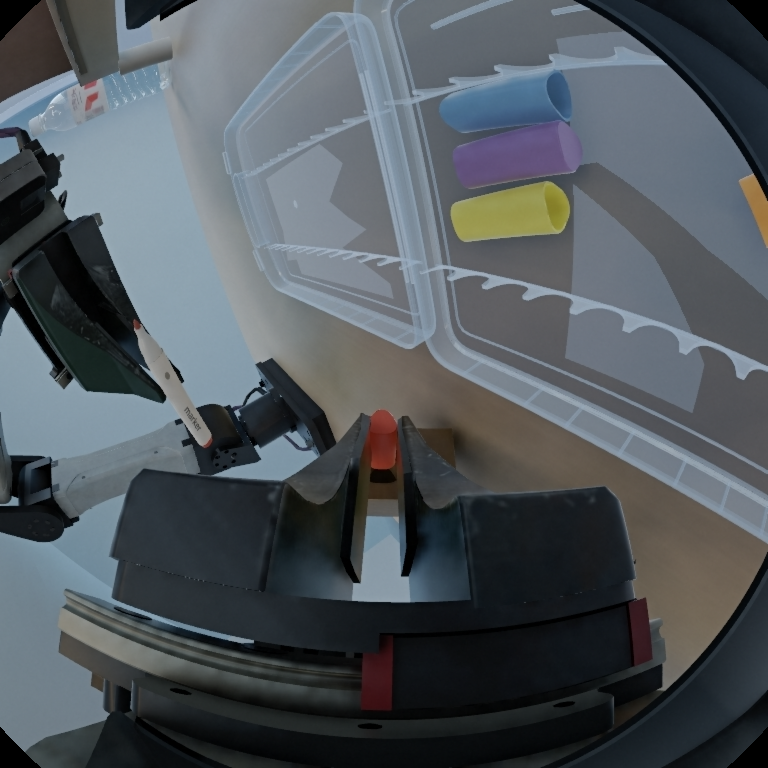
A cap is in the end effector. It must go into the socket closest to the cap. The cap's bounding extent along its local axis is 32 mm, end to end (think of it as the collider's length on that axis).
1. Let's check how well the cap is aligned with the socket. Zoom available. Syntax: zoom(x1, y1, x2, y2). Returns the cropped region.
zoom(330, 410, 430, 510)
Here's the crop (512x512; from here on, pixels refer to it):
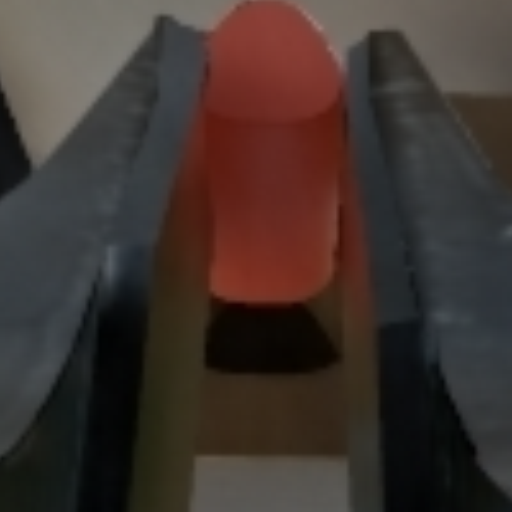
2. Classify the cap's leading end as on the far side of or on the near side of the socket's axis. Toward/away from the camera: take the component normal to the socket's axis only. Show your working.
Leading end at [263, 249], socket at [264, 297]
Gap along the axis ≈ 6.1 mm
Pushed straight in, it lands at [263, 277]
Its miss has a component of 19.7 px to the far side
Scale that way ≈ 9.53 px/mm
Offset = 19.7 / 9.53 = 2.1 mm
=> Far side
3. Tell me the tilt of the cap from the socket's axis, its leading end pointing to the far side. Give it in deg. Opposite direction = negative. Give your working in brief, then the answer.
If it were straight, the cap would be seen about 26° from end-on
It's seen about 26° from end-on
Its rear end leans 26 - 26 = 0°
=> 0
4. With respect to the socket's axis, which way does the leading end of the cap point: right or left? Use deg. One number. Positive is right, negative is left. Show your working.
Leading end at [263, 249]
30 mm back along its center line: [266, 79]
If it were straight, that would be at [262, 76]
The difference has a component of 3.1 px right
At about 12.9 px/mm, that's 3.1 / 12.9 = 0.2 mm
Its rear end leans asin(0.2 / 30) = 0° that way
=> 0
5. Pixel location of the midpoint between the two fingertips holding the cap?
[272, 16]
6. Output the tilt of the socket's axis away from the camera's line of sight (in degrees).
25
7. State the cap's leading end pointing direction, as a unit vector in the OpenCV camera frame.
[-0.01, 0.62, 0.79]
